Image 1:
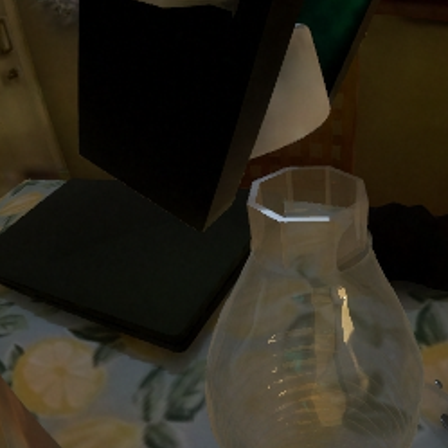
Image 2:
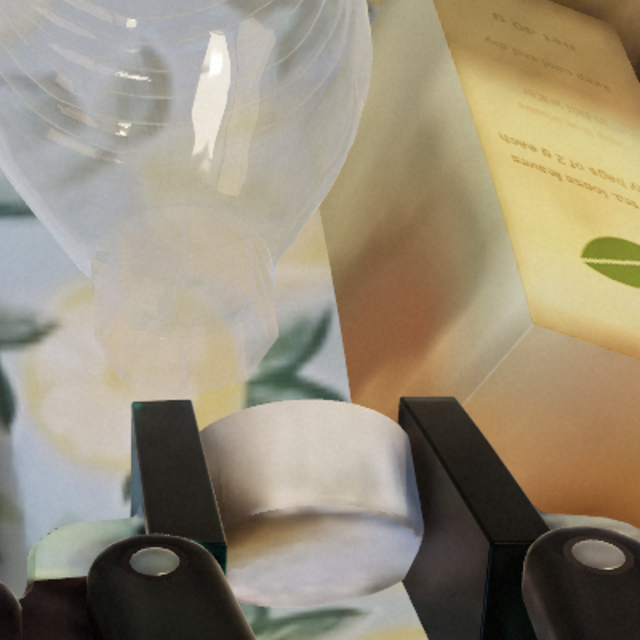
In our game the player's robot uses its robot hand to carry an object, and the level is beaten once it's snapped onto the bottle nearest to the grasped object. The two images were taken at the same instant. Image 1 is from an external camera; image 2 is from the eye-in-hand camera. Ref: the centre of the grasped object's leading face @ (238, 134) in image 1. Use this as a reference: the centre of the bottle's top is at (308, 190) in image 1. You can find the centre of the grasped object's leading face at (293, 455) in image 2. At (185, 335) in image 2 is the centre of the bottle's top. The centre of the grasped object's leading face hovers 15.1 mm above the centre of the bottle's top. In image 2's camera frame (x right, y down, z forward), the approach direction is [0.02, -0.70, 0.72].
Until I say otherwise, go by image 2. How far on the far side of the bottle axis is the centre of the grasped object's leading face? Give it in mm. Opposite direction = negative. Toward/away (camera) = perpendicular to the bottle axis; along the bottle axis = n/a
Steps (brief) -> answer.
Image 2: leading end at (293, 455), bottle at (185, 335)
Image 1: leading end at (238, 134), bottle at (308, 190)
Let g be the gap along the axis, d the offset away from image 2's camera, and s the offset to the right in image 2
s ≈ 11.8 mm
In image 2 it looks 15.1 mm out along the axis: 0.72 g + 0.69 d - 0.03 s = 15.1
In image 1 it looks -9.9 mm across the axis (right is positive): -0.96 d - 0.29 s = -9.9
Solving: g = 15.0 mm, d = 6.7 mm
Answer: 6.7
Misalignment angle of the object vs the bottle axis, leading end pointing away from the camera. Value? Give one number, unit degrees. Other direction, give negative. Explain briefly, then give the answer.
If it were straight, the object would be seen about 51° from end-on
It's seen about 61° from end-on
Its back end leans 61 - 51 = 10° away from the camera, so its leading end points towards the camera
Answer: -10
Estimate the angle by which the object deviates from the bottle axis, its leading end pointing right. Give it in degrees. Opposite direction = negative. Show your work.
Leading end at (293, 455)
10 mm back along its center line: (302, 530)
If it were straight, that would be at (301, 523)
The difference has a component of 0.6 px right
At about 8.71 px/mm, that's 0.6 / 8.71 = 0.1 mm
Its back end leans asin(0.1 / 10) = 1° that way, so its leading end points left
Answer: -1
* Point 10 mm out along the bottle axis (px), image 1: (305, 140)
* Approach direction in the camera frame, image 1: [0.13, 0.74, 0.66]
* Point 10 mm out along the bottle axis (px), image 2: (188, 395)
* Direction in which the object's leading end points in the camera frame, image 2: [-0.01, -0.81, 0.58]
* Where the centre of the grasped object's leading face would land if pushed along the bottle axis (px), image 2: (282, 363)
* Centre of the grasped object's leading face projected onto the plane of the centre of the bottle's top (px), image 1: (250, 219)
